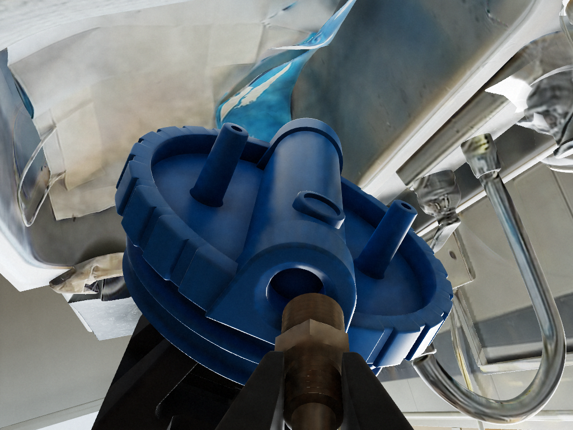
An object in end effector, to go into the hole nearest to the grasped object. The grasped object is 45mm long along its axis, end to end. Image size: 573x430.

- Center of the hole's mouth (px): (295, 298)
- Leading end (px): (312, 316)
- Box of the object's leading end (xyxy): [282, 291, 343, 340]
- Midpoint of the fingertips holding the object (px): (312, 376)
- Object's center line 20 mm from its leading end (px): (313, 381)
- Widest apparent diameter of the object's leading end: 61 px
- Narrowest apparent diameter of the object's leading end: 49 px
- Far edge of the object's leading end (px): (311, 340)
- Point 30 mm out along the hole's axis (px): (289, 385)
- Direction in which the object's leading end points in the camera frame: [0.03, -0.47, 0.88]
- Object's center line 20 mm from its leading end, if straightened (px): (311, 375)
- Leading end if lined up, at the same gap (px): (294, 316)
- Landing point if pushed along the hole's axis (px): (313, 298)

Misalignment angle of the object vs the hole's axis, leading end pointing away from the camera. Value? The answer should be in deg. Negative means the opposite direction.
-4

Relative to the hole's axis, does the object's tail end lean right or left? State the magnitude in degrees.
1° right

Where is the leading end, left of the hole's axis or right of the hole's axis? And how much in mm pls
4.1 mm right

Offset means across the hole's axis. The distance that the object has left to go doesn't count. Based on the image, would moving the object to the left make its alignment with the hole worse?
No

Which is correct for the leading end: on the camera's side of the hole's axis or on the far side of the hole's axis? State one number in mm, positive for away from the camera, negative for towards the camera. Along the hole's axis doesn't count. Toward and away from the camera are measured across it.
-0.2
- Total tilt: 4°
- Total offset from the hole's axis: 4.1 mm
